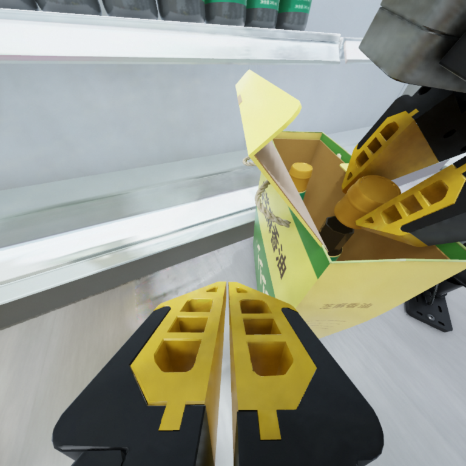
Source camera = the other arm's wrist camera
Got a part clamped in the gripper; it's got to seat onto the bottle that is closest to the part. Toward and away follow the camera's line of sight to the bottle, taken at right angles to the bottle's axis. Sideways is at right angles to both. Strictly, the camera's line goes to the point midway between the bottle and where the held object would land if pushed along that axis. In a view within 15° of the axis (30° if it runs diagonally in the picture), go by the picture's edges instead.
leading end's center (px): [352, 214]
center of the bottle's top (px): [340, 224]
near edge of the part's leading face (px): [344, 225]
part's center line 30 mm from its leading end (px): [375, 192]
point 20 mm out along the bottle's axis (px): [350, 209]
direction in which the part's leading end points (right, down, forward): [0.04, 0.48, 0.88]
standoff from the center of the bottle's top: 15 mm
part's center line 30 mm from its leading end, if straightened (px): [372, 186]
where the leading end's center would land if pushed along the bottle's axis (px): [344, 225]
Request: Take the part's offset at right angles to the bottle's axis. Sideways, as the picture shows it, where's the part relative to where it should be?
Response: Too far right
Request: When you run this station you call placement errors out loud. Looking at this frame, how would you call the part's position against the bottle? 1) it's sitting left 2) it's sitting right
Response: 2
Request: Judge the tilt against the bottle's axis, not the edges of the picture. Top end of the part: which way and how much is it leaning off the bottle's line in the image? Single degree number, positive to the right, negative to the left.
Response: 7.7°
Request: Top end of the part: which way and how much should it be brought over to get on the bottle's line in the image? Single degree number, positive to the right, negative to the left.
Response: -7.7°
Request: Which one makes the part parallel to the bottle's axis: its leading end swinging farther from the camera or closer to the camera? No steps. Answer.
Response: closer
